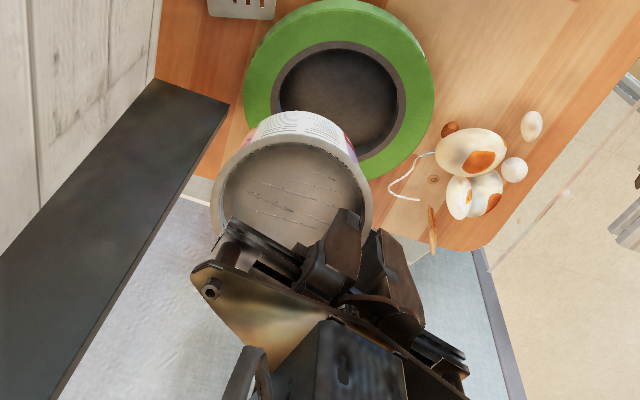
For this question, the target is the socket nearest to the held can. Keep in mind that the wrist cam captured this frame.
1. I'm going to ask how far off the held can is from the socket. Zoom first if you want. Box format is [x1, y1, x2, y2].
[110, 0, 430, 320]
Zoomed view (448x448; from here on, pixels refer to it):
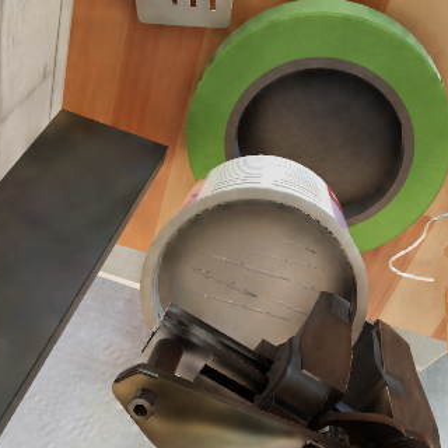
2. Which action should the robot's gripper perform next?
Tilt the held can's tail end 17 deg to the far side, pivoting on its leading end. Move the held can 18.2 mm right and 20.5 mm to the near side. Then push it straight in.
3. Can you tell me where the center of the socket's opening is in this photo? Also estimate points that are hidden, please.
x=318, y=152
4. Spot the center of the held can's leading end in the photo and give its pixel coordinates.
x=262, y=240
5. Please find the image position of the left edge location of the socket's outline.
x=234, y=144
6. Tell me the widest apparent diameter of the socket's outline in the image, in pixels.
170
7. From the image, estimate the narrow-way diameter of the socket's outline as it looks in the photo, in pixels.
155
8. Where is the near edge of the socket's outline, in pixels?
x=328, y=68
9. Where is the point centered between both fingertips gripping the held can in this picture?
x=334, y=336
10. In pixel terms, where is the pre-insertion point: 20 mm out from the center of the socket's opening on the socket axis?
x=318, y=177
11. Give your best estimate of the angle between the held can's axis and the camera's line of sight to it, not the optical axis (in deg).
18
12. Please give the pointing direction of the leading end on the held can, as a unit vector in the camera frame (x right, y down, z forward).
[-0.01, -0.37, 0.93]
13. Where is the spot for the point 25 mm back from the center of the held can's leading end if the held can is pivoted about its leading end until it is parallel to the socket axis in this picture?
x=255, y=283
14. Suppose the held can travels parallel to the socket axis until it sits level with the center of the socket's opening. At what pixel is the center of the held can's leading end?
x=268, y=194
